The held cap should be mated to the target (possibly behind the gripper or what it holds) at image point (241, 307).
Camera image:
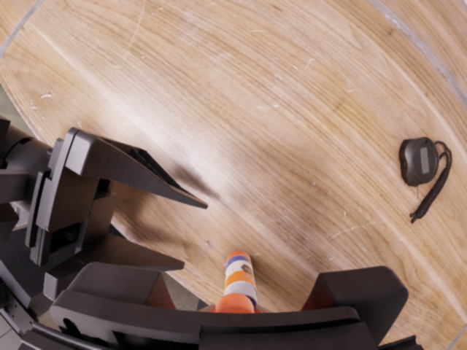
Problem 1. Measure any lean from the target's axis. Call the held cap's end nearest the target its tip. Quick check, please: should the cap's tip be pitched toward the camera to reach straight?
Yes

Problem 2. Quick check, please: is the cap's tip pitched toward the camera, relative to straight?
No

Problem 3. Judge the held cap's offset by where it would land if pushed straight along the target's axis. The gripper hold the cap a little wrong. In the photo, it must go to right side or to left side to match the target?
Right side

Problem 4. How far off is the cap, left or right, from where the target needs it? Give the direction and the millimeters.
5.0 mm left

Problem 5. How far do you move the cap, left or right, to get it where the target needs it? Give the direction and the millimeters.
5.0 mm right

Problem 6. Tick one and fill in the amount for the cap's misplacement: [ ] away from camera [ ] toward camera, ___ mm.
Toward camera, 1.8 mm

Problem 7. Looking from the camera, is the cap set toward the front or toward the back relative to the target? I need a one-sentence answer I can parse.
It is set toward the front.

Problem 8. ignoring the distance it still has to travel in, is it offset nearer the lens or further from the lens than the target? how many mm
nearer the lens, 1.8 mm
